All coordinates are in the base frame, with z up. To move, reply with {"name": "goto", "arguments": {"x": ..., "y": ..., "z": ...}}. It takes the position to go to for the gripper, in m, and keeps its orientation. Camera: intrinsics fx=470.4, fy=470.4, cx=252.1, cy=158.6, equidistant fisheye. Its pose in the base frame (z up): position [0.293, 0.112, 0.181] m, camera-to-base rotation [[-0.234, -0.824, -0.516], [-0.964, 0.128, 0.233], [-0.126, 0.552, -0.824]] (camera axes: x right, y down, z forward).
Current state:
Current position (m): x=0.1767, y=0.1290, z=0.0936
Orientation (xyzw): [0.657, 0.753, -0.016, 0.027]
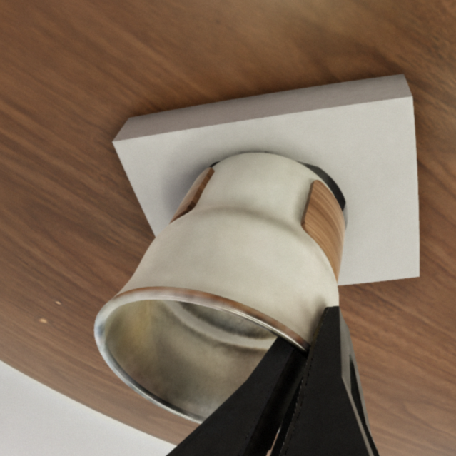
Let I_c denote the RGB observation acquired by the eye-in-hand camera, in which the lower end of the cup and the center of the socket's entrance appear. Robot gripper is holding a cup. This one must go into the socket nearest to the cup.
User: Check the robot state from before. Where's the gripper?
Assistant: x=0.1767, y=0.1290, z=0.0936
